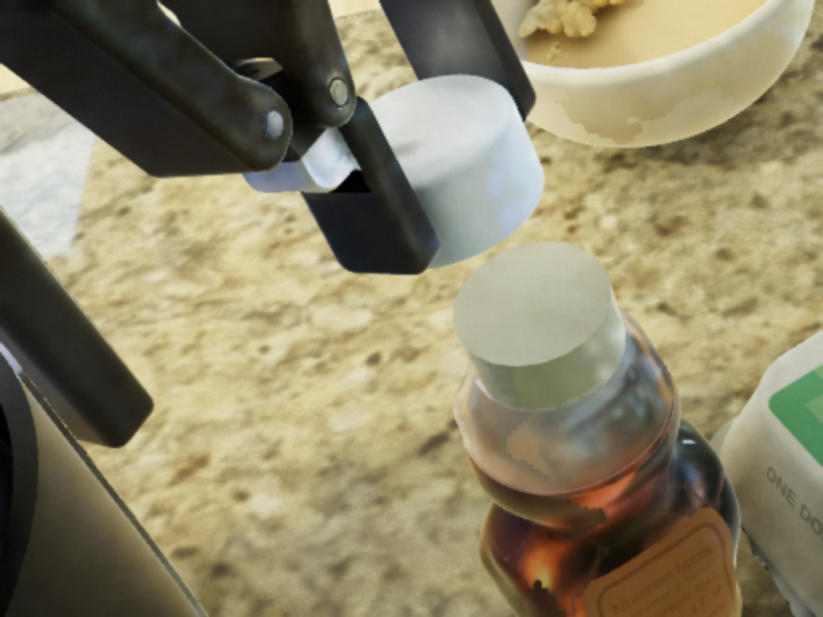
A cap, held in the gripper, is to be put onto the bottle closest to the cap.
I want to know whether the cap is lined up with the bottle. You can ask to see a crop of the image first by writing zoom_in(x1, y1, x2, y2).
zoom_in(250, 30, 650, 430)
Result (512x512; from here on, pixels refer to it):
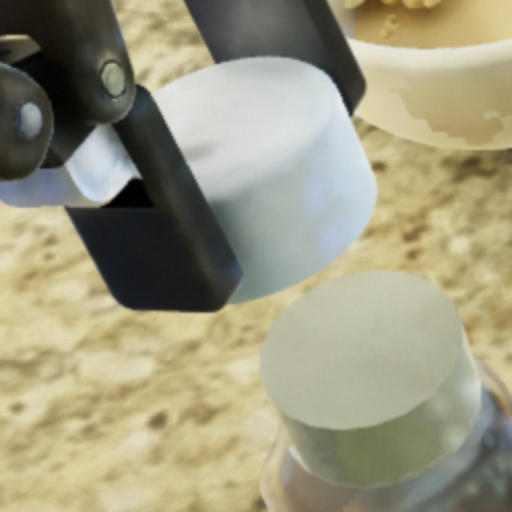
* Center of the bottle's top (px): [359, 346]
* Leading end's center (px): [254, 222]
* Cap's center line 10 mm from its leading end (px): [234, 173]
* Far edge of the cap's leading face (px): [231, 156]
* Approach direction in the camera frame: [0.28, 0.64, 0.72]
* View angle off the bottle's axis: 43°
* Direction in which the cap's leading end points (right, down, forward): [0.32, 0.73, 0.60]
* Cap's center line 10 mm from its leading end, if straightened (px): [237, 178]
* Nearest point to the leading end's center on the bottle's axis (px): [312, 213]
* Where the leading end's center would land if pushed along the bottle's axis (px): [304, 354]
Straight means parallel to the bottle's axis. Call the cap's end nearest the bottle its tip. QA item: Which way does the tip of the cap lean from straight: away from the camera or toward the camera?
The tip leans 9° toward the camera.
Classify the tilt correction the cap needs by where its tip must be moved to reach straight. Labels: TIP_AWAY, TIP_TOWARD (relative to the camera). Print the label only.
TIP_AWAY
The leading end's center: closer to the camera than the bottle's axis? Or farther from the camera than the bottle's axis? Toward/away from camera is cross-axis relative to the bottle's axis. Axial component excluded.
Farther
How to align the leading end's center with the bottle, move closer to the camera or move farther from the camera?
Closer
